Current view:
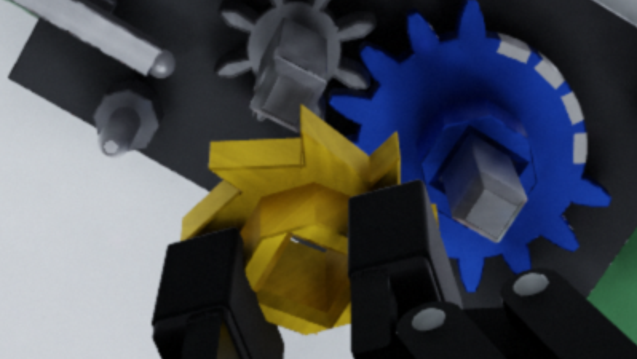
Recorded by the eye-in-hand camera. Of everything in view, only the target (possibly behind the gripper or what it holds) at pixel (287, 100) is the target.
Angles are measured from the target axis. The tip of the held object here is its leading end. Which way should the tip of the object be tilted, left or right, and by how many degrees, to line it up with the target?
Right, 2 degrees
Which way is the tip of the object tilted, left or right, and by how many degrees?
Left, 2 degrees
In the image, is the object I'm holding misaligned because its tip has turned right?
No
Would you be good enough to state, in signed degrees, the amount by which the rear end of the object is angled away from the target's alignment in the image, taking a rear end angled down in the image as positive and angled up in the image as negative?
+19°
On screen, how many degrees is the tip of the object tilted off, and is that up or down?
19°, up
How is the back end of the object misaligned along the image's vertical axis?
Tilted down
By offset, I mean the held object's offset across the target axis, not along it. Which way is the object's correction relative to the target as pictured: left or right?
Left
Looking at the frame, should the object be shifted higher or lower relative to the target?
Higher
